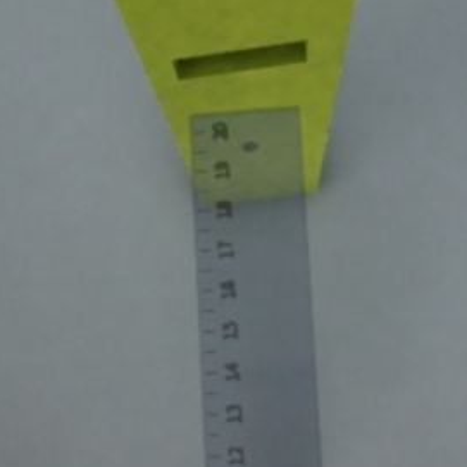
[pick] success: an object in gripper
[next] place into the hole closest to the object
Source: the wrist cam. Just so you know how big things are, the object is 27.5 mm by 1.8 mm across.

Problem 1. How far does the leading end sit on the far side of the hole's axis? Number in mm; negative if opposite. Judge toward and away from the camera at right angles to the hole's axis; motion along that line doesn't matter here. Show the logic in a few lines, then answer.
Leading end at [244, 112], hole at [240, 61]
Gap along the axis ≈ 9.2 mm
Pushed straight in, it lands at [241, 76]
Its miss has a component of 15.1 px to the far side
Scale that way ≈ 3.29 px/mm
Offset = 15.1 / 3.29 = 4.6 mm
So: 4.6

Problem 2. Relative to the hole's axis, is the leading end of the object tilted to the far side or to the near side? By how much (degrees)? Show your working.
If it were straight, the object would be seen about 55° from end-on
It's seen about 52° from end-on
Its back end leans 55 - 52 = 3° to the near side, so its leading end points to the far side
So: far side, 3°

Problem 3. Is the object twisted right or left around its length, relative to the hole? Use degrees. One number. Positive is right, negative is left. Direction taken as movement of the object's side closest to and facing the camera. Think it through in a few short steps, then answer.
Across its leading end, its midline runs from [189, 116] to [299, 108]
Matched to the hole, that would run from [190, 119] to [299, 105]
So it's rolled about 3° right
So: 3
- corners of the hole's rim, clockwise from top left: [171, 60], [308, 39], [306, 62], [178, 80]
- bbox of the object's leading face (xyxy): [189, 105, 299, 119]
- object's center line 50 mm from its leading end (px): [254, 309]
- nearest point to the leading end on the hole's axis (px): [242, 99]
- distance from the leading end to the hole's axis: 4.6 mm
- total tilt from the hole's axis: 3°
